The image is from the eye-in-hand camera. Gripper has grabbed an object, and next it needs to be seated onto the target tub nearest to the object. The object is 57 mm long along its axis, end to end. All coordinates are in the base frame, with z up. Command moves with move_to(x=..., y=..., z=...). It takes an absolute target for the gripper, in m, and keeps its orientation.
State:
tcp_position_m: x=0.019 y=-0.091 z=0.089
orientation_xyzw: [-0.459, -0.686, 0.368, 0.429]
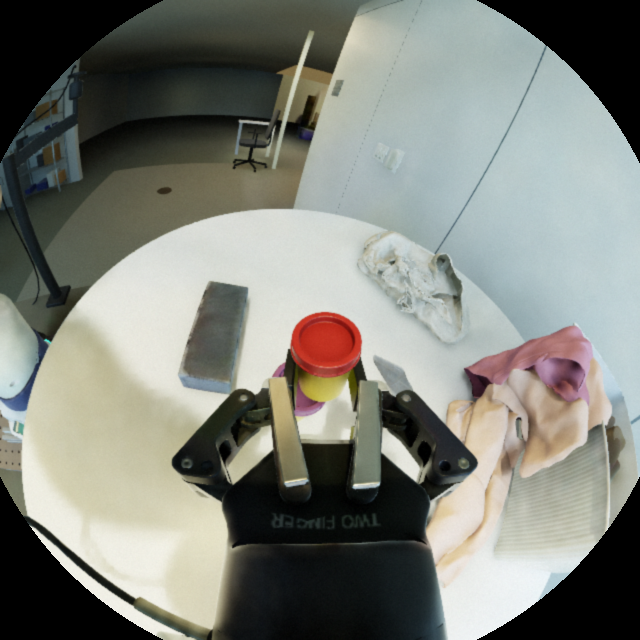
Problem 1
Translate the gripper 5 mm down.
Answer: move_to(x=0.019, y=-0.091, z=0.084)
